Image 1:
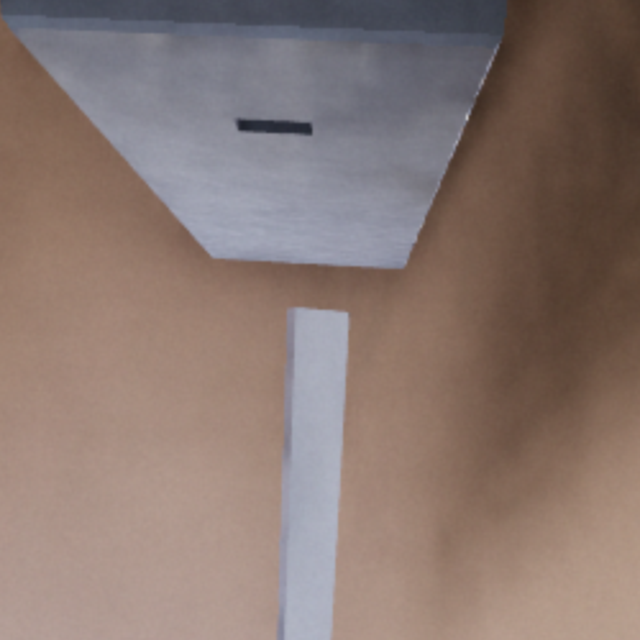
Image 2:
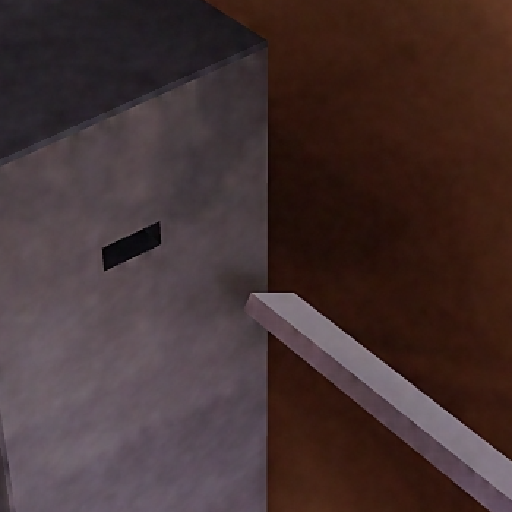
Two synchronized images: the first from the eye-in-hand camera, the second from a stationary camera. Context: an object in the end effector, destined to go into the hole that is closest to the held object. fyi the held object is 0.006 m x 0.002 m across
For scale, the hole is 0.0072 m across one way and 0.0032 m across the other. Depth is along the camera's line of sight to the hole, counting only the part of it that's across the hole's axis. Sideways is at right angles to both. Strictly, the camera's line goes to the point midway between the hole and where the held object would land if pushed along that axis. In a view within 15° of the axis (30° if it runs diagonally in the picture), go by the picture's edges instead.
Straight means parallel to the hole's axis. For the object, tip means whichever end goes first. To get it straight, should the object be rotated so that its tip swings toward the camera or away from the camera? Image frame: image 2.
Away from the camera

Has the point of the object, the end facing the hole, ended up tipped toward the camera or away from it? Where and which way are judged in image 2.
Toward the camera

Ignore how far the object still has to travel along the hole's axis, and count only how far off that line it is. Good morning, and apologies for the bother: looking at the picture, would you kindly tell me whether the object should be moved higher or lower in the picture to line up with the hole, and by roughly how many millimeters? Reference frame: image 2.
Lower, by 4.6 mm

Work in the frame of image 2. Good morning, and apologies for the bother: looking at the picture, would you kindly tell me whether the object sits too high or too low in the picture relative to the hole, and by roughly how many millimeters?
Too high, by 4.6 mm

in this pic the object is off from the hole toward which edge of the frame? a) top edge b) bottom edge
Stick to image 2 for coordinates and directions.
a

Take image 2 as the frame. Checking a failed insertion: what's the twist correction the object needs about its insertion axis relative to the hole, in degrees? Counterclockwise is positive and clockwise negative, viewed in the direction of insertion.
29°

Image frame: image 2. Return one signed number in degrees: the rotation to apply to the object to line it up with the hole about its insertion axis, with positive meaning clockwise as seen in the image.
-29

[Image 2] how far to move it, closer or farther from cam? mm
closer, 2.8 mm

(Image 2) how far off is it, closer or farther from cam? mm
farther, 2.8 mm

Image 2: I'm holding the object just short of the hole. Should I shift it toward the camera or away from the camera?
I should shift it toward the camera.
